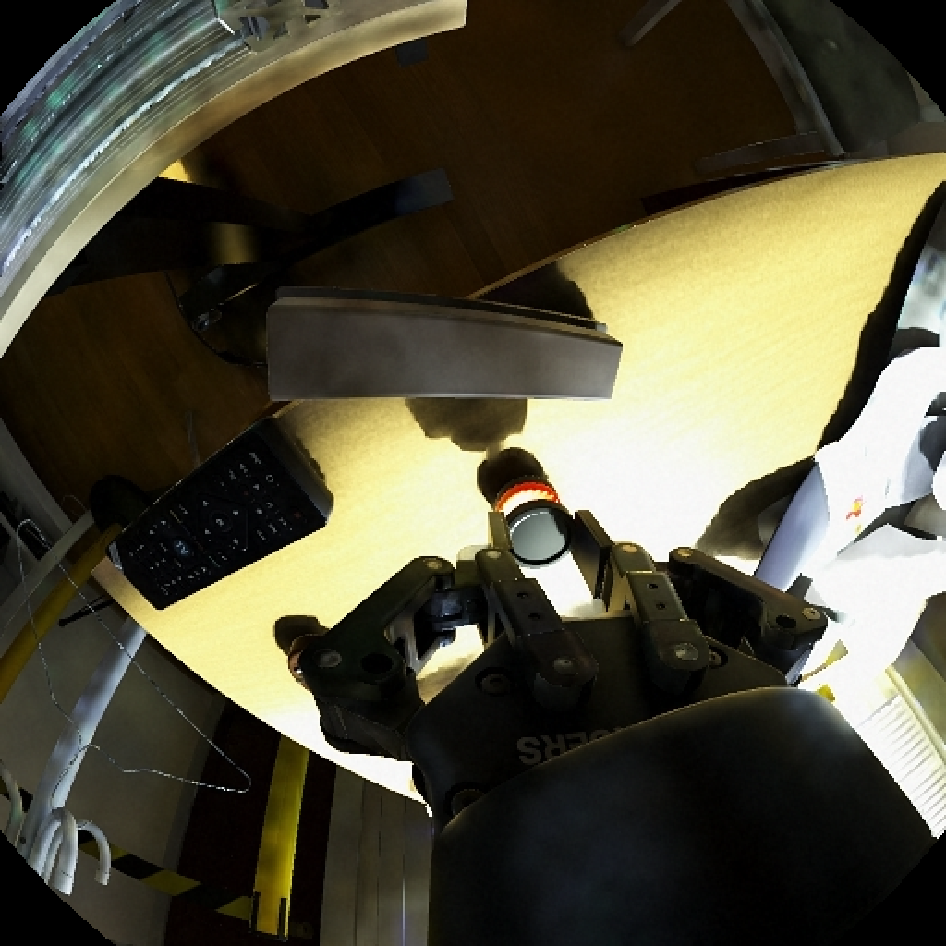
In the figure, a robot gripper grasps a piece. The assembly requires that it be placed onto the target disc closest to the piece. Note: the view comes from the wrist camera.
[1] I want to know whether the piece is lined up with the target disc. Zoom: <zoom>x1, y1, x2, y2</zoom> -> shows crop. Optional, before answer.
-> <zoom>440, 380, 630, 570</zoom>
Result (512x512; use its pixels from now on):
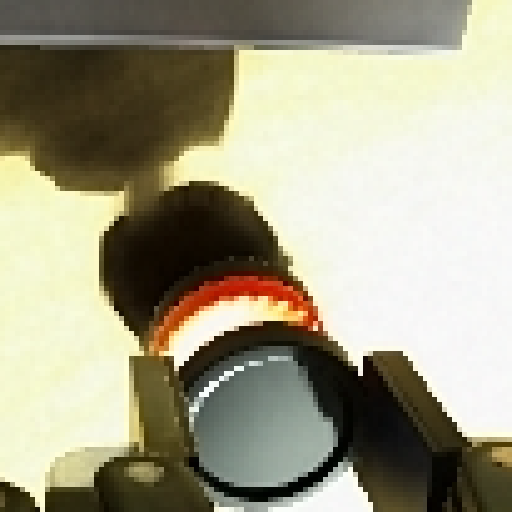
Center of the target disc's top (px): (243, 372)
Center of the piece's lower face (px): (263, 408)
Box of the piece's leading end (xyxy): [162, 319, 361, 487]
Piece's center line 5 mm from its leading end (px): (268, 426)
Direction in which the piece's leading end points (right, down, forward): [-0.03, -0.46, 0.89]
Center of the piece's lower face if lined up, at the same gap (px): (263, 437)
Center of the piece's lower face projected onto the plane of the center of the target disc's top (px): (243, 344)

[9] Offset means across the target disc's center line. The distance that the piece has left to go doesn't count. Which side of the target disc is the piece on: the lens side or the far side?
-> the lens side

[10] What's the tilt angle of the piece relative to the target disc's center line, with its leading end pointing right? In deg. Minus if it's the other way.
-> 0.9

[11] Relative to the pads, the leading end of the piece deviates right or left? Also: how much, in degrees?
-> Can't tell exactly from this view: somewhere between 7.0° left and 21.0° right. A closer look or another angle would help.
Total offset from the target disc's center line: 0.006 m
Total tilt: 2.2°
